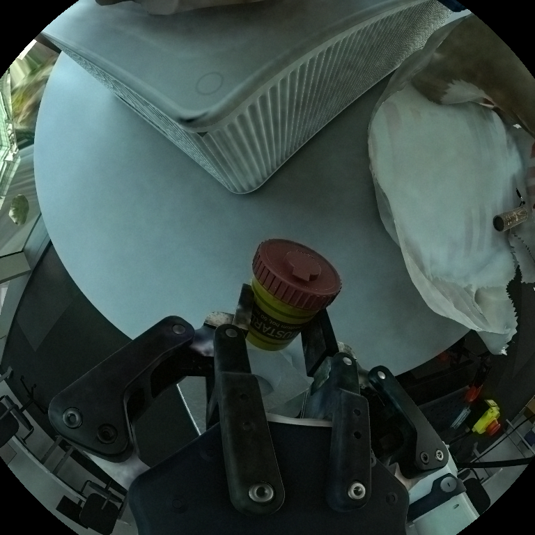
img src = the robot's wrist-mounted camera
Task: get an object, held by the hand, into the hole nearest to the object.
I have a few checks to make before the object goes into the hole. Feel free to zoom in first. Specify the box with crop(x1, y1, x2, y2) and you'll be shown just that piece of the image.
crop(130, 180, 360, 410)
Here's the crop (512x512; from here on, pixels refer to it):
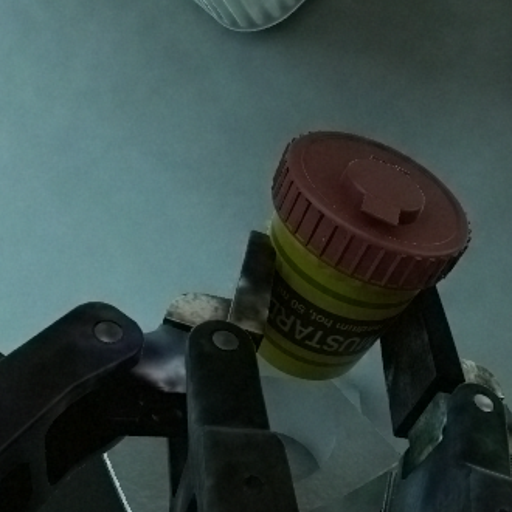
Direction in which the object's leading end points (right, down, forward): [-0.35, 0.78, 0.52]
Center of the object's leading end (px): (302, 329)
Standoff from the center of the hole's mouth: 36.6 mm
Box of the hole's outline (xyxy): [195, 376, 335, 486]
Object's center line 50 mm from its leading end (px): (375, 199)
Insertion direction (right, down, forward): [-0.10, 0.88, 0.47]
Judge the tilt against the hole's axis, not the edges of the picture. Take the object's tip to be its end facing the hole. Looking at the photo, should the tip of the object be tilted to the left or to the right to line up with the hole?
To the right.
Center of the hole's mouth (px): (265, 427)
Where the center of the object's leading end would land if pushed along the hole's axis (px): (291, 404)
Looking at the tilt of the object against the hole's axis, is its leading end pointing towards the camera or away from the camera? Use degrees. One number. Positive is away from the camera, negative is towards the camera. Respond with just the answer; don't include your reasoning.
4.9
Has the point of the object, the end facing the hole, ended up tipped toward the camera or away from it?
Away from it
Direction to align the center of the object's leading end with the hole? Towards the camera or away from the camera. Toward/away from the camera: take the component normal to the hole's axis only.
Towards
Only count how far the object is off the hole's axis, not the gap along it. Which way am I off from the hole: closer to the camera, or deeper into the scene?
Deeper into the scene.
